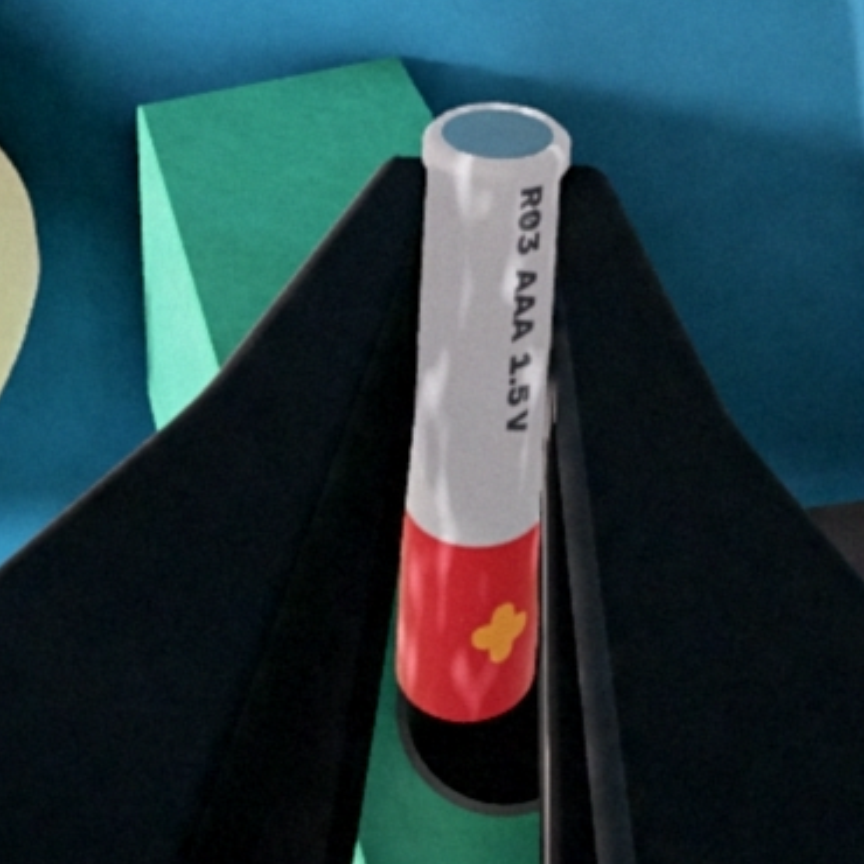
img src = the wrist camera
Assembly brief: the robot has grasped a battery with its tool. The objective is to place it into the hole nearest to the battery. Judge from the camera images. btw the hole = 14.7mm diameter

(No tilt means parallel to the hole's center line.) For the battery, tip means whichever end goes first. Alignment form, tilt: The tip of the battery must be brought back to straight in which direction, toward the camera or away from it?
The tip must be brought back 12° away from the camera.
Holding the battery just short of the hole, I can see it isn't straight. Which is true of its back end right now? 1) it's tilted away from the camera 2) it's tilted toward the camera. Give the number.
1
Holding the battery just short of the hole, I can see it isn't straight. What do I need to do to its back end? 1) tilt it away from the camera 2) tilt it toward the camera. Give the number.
2
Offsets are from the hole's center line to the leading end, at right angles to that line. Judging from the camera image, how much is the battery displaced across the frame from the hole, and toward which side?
3.1 mm toward the left
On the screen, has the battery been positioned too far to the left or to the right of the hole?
It has been positioned too far to the left.
